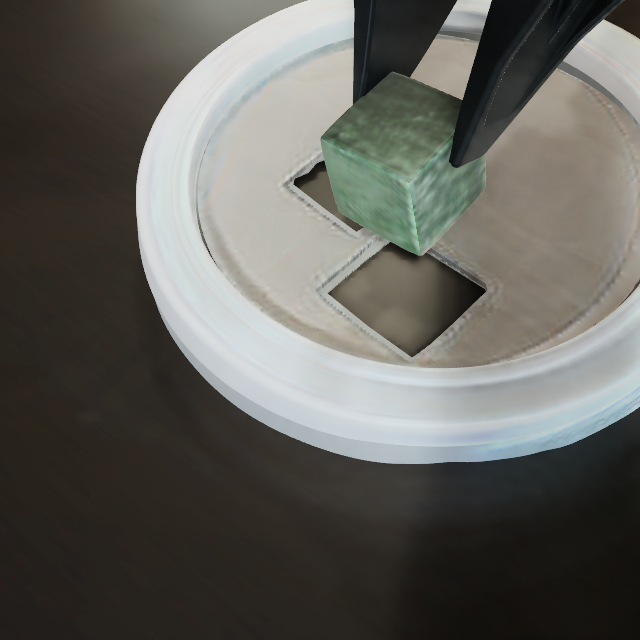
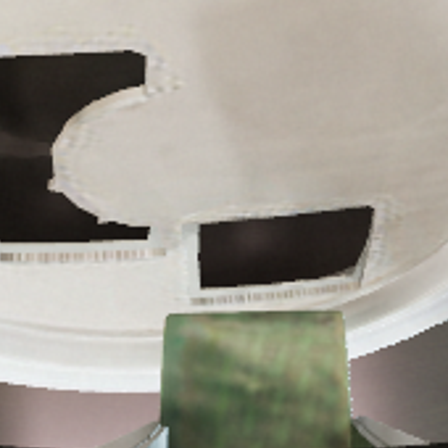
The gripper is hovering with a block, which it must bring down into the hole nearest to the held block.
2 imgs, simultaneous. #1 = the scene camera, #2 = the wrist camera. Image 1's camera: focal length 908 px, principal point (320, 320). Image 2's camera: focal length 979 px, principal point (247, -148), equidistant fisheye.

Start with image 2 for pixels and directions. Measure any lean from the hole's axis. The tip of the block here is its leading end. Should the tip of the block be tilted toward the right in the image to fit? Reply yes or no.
no
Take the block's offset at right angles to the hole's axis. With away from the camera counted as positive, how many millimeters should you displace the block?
12.3 mm
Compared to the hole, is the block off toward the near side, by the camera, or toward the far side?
Toward the near side, 12.3 mm.
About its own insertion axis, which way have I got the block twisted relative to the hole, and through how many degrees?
Counterclockwise, through 2 degrees.
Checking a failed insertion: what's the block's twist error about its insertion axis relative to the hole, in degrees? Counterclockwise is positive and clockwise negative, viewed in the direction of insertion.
2°
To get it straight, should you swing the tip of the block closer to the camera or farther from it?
farther
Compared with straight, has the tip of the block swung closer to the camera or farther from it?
closer
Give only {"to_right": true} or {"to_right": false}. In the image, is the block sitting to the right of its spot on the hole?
{"to_right": false}
